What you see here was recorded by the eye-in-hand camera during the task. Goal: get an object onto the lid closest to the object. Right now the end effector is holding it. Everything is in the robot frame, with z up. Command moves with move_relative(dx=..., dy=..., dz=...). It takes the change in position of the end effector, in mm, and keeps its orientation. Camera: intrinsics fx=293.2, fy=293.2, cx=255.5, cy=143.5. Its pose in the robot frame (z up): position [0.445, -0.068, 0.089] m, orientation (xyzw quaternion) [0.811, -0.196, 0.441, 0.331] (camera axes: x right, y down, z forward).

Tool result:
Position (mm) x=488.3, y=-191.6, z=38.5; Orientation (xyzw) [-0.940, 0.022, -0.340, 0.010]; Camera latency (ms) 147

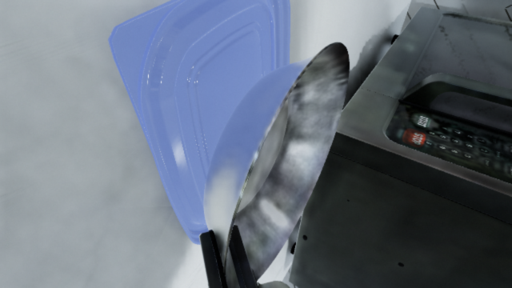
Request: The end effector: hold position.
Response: move_relative(dx=0.0, dy=0.0, dz=0.0)
